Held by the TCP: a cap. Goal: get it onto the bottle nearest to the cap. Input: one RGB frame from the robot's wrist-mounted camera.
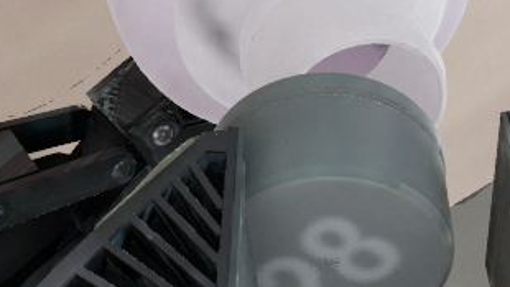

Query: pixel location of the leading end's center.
(324, 164)
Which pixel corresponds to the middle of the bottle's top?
(361, 112)
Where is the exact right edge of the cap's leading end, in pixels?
(439, 134)
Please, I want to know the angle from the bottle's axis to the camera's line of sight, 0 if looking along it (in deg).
42°
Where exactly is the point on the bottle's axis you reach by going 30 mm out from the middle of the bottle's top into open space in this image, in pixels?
(440, 285)
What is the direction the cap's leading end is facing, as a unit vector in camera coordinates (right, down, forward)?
[-0.03, -0.57, 0.82]
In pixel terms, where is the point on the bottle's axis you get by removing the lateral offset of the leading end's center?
(369, 131)
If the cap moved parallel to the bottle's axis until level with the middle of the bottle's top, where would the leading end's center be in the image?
(317, 144)
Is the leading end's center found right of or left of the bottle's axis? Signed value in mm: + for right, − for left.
-7
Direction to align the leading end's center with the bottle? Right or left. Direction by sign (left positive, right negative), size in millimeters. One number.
-7
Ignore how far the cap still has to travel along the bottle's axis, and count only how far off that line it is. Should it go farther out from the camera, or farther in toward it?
Farther in toward the camera, 2 mm.
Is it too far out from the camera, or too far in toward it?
Too far out from the camera, 2 mm.
